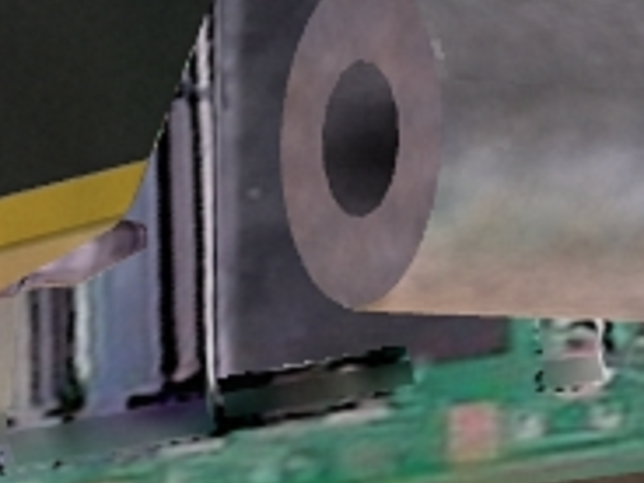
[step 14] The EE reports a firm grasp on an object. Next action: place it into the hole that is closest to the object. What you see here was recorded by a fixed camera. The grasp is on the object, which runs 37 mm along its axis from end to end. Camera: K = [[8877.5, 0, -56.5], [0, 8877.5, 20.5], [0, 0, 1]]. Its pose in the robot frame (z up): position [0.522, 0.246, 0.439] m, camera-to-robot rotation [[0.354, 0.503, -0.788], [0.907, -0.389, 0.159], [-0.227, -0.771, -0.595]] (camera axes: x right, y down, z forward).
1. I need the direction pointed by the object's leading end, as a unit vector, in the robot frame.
[-0.01, 0.94, -0.34]
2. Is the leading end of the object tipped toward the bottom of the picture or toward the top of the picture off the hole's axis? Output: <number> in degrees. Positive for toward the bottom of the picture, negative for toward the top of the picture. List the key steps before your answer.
Leading end at (143, 235)
10 mm back along its center line: (18, 251)
If it were straight, that would be at (22, 230)
The difference has a component of 21.4 px toward the bottom of the picture
At about 13.52 px/mm, that's 21.4 / 13.52 = 1.6 mm
Its back end leans asin(1.6 / 10) = 9° that way, so its leading end points toward the top of the picture
=> -9
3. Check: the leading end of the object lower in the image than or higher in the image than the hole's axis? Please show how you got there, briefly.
Leading end at (143, 235), hole at (360, 138)
Gap along the axis ≈ 15.4 mm
Pushed straight in, it lands at (325, 243)
Its miss has a component of 105.9 px toward the bottom of the picture
Scale that way ≈ 13.35 px/mm
Offset = 105.9 / 13.35 = 7.9 mm
=> Lower
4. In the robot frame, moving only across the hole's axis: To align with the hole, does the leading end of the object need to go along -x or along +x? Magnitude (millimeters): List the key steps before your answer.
Move toward the bottom of the picture ≈ -7.9 mm, along [0.50, -0.43, -0.75]
Move to the far side ≈ -4.8 mm, along [-0.87, -0.25, -0.43]
x: -7.9 × 0.5 + -4.8 × -0.87 = 0.2 mm
=> +x, 0.2 mm
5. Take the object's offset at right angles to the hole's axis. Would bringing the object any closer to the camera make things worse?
No
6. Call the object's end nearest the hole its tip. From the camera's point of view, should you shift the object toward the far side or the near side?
The near side
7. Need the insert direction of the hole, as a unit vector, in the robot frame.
[0.00, 0.87, -0.50]
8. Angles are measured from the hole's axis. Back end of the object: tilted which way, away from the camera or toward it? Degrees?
Away from the camera, 5°
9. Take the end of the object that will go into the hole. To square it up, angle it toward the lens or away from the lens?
Away from the lens
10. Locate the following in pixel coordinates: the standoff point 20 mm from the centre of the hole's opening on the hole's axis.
(121, 127)
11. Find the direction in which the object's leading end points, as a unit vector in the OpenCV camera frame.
[0.93, -0.11, 0.36]
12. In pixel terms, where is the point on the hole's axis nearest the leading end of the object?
(177, 130)
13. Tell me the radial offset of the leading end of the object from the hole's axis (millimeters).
9.3 mm
